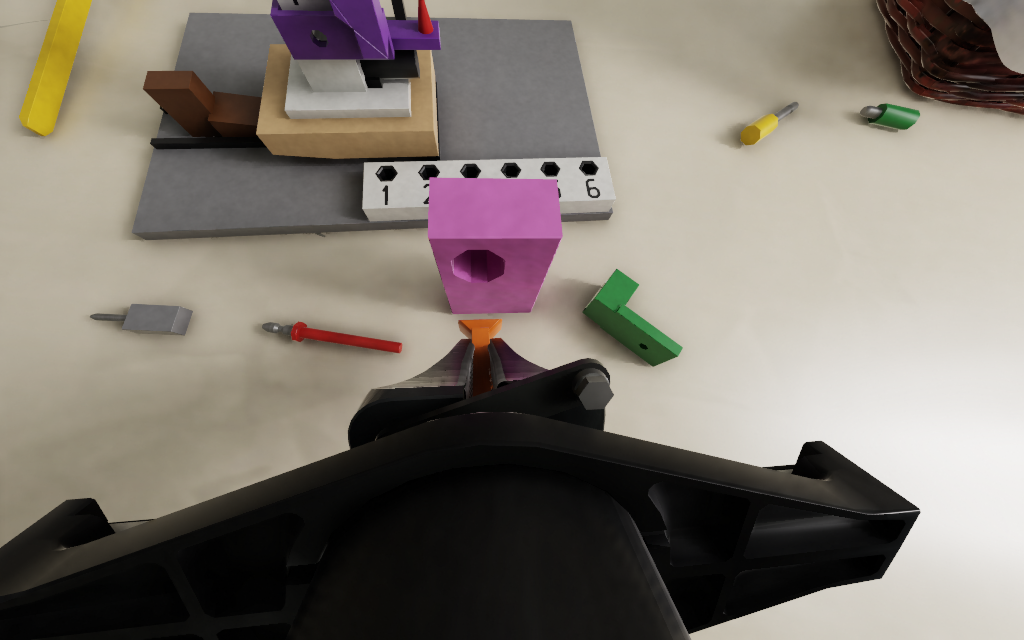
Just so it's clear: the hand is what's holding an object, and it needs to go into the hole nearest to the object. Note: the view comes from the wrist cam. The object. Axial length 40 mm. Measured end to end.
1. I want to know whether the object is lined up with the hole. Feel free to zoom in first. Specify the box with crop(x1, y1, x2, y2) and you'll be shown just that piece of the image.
crop(400, 220, 620, 440)
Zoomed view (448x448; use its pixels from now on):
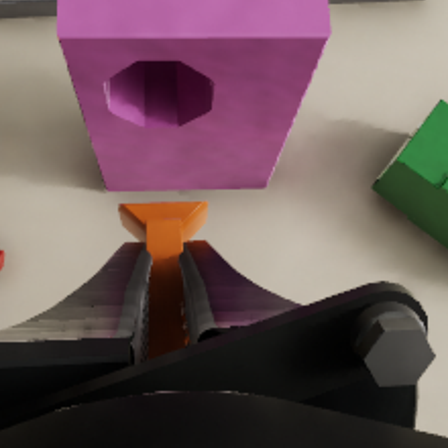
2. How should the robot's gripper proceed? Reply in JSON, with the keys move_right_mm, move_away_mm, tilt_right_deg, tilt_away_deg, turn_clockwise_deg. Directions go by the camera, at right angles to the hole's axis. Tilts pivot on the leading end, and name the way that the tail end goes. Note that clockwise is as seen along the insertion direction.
{"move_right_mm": -0.3, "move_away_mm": -8.5, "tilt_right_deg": -1, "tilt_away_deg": 2, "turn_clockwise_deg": 0}
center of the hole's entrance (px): [160, 97]
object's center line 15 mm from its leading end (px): [165, 278]
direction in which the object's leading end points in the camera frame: [-0.06, -0.94, 0.33]
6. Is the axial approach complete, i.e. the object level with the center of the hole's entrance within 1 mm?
no
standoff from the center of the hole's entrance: 22.8 mm
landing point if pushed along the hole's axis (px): [161, 114]
